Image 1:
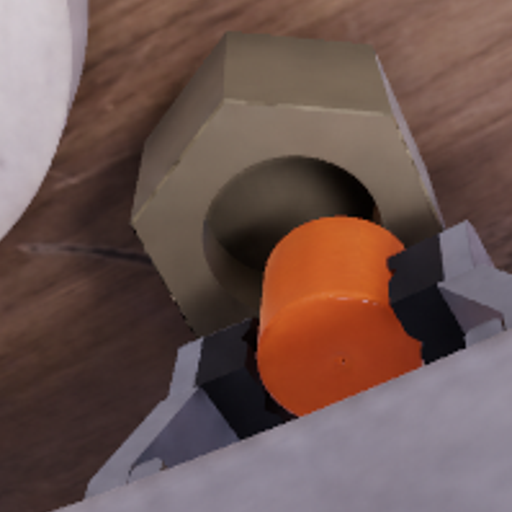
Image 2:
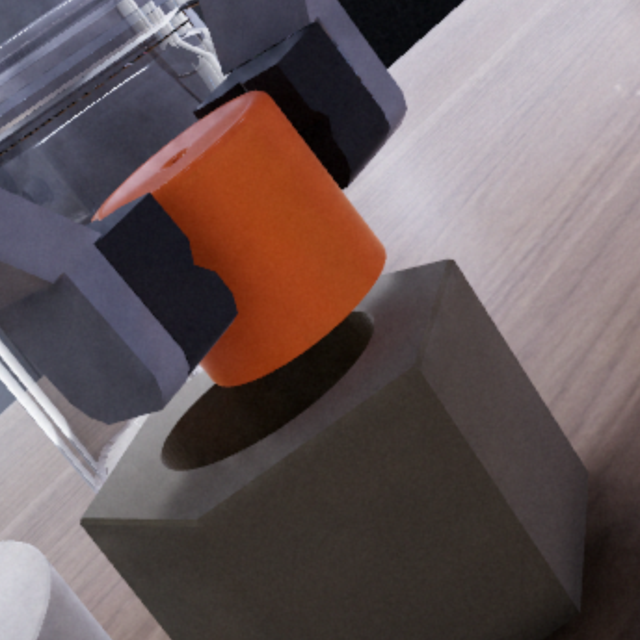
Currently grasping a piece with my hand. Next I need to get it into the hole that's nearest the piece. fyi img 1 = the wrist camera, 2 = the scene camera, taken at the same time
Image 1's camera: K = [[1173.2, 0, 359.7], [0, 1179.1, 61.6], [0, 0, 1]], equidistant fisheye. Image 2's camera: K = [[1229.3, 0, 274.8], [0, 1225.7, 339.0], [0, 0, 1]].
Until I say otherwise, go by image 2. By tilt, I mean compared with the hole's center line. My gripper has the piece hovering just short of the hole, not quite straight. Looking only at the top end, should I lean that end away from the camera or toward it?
Away from the camera.
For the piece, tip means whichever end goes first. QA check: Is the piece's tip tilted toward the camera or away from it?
The tip is tilted 2° away from the camera.
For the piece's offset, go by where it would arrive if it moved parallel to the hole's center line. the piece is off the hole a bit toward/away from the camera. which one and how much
toward, 4.1 mm
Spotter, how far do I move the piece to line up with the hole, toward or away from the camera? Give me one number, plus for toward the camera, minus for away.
-4.1 mm
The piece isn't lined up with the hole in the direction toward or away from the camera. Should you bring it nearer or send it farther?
Farther
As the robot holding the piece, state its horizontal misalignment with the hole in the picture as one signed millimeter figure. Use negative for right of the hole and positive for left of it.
-8.6 mm
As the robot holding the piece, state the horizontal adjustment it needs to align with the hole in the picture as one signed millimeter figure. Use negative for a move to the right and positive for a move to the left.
+8.6 mm
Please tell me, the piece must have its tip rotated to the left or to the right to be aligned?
To the left.
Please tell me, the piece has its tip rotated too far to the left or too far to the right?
Too far to the right.
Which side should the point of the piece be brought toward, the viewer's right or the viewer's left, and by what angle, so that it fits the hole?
The viewer's left, 4°
